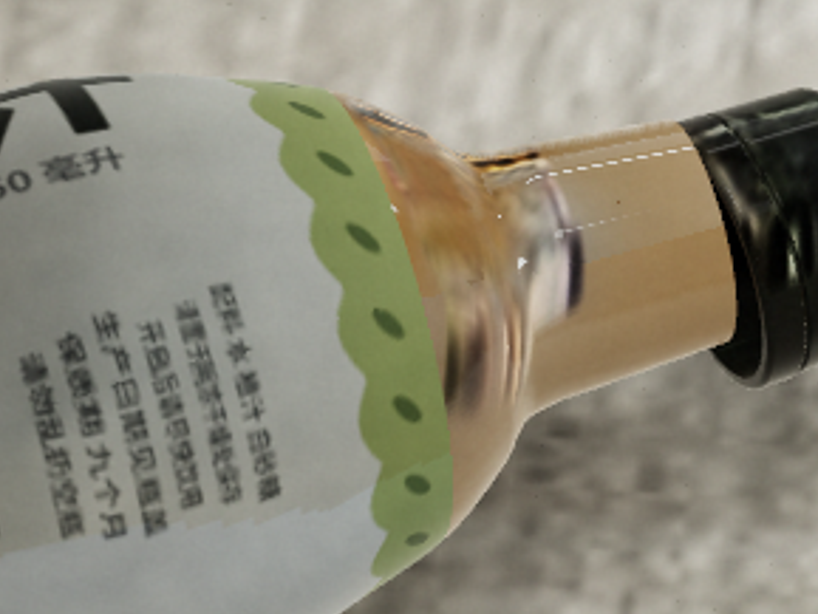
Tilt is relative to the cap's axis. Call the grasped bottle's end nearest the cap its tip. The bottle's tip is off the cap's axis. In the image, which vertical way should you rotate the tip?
Up
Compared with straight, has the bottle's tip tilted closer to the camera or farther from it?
Closer to the camera.
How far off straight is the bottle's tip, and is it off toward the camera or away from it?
3°, toward the camera
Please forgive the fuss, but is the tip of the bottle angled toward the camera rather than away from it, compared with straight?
Yes
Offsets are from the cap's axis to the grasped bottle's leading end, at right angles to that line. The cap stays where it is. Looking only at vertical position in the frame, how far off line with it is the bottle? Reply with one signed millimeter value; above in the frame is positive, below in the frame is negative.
+4 mm
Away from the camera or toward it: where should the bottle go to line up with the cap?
Away from it
